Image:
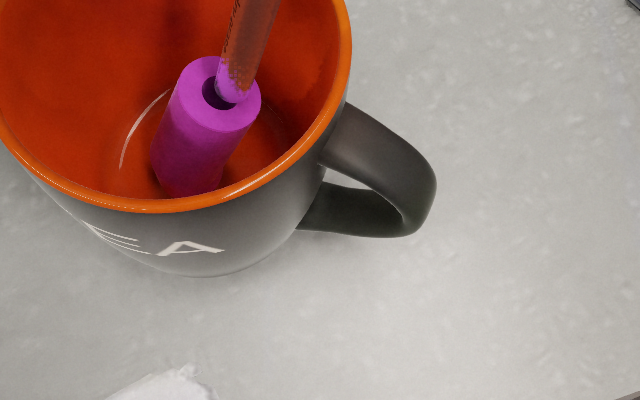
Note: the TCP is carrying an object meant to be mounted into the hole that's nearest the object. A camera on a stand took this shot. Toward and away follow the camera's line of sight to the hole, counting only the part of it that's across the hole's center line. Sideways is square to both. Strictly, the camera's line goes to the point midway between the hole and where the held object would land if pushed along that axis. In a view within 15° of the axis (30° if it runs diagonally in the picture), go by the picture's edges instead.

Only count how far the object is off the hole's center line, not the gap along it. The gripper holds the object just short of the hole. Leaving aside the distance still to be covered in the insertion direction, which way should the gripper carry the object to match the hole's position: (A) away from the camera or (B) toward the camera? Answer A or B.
B

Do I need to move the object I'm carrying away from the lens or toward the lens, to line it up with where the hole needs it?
I need to move it toward the lens.

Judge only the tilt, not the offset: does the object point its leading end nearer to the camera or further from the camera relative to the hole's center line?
Further

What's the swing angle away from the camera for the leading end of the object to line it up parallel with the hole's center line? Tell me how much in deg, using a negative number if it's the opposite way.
-6

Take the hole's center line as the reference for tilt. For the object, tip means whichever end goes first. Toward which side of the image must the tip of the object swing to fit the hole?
Left

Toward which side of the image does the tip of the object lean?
Right

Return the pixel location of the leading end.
[232, 88]

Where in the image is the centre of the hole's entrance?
[220, 92]

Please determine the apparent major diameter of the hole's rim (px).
40

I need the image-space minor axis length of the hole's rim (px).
32

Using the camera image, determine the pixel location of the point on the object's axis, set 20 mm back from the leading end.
[243, 49]

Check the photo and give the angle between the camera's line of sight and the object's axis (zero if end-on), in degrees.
29

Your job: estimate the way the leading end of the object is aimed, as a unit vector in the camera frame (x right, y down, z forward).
[-0.25, 0.33, 0.91]

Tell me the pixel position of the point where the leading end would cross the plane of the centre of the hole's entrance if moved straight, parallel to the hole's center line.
[229, 92]

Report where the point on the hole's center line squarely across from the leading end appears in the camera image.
[223, 88]
